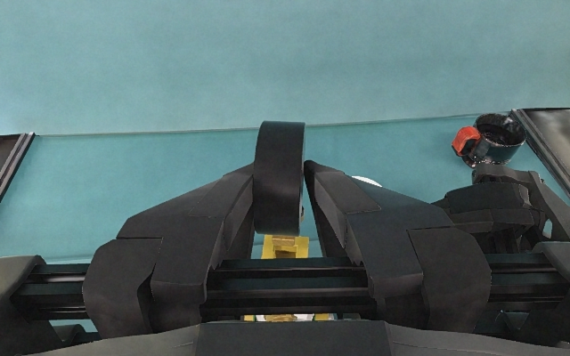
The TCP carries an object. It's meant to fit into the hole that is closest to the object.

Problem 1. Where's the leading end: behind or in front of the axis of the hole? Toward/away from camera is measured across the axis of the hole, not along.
behind

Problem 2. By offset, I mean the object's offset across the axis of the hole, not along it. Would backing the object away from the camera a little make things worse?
Yes

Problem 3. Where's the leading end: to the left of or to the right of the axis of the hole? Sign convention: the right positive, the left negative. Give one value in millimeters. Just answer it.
-0.2

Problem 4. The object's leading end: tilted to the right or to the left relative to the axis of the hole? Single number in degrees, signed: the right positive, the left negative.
1

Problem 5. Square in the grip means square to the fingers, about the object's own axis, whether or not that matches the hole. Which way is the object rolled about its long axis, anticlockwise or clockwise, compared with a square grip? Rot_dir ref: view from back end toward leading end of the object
clockwise
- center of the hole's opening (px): (284, 254)
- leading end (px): (284, 238)
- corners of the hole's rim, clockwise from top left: (274, 243), (297, 245), (295, 266), (271, 264)
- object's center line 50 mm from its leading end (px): (282, 179)
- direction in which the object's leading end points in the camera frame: [0.02, 0.65, 0.76]
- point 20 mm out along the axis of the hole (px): (284, 236)
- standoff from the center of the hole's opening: 11.9 mm
